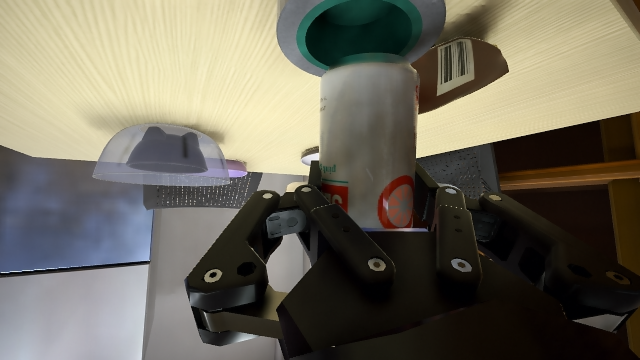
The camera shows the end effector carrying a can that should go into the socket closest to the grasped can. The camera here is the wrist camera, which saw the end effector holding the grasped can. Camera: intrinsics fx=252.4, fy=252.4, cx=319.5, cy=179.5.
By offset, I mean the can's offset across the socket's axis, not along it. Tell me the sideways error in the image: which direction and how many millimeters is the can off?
Right, 6.1 mm

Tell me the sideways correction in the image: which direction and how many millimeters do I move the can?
Left, 6.1 mm

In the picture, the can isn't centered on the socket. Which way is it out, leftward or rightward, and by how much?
Rightward, 6.1 mm

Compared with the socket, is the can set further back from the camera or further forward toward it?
Further back

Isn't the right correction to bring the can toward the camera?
Yes

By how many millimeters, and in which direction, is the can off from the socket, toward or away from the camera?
4.8 mm away from the camera

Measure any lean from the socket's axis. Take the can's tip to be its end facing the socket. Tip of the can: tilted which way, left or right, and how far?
3.0° to the right

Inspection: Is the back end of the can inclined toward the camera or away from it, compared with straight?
The back end is inclined 12.2° away from the camera.
